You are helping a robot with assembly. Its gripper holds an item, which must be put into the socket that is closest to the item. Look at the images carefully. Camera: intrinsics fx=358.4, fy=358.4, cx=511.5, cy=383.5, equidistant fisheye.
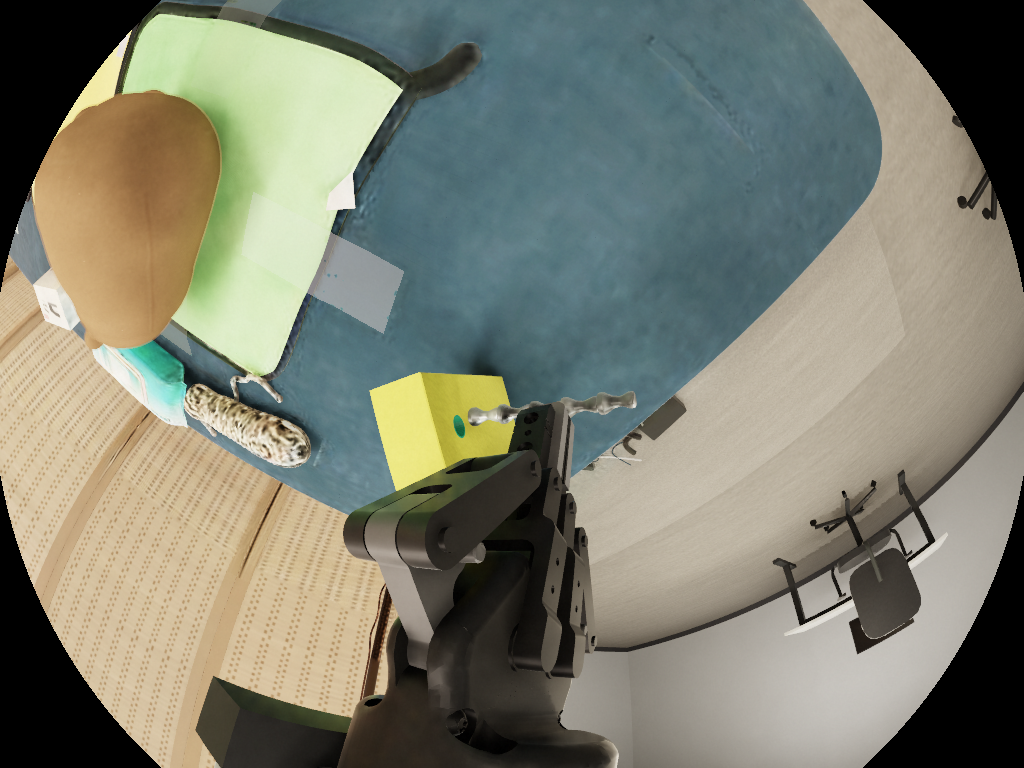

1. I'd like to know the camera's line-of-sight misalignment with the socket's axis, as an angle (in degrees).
64°
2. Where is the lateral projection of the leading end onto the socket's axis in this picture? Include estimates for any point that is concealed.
(471, 423)
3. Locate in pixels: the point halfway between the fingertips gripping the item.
(545, 427)
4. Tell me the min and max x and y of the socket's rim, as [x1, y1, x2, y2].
[454, 416, 464, 436]
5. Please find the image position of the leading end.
(472, 417)
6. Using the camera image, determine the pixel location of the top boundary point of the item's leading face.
(471, 407)
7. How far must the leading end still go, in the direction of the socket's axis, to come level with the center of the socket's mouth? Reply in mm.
7 mm
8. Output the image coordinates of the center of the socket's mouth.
(459, 426)
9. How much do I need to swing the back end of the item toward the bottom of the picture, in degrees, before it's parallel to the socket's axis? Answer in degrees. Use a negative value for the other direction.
-8
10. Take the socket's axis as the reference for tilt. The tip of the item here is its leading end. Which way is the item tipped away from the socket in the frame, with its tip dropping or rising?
rising
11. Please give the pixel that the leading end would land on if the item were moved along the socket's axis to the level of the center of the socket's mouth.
(460, 420)
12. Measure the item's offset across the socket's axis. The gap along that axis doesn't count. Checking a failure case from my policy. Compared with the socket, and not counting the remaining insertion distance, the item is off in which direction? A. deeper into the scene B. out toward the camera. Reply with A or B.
A
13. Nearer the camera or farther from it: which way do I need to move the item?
Nearer the camera.
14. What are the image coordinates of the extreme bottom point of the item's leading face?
(474, 426)
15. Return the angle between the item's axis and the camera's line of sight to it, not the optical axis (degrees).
55°
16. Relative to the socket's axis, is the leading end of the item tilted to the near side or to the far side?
Far side
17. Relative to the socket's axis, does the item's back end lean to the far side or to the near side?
Near side
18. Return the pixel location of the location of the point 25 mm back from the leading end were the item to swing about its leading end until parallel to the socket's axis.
(517, 404)
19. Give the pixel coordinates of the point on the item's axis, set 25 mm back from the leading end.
(514, 412)
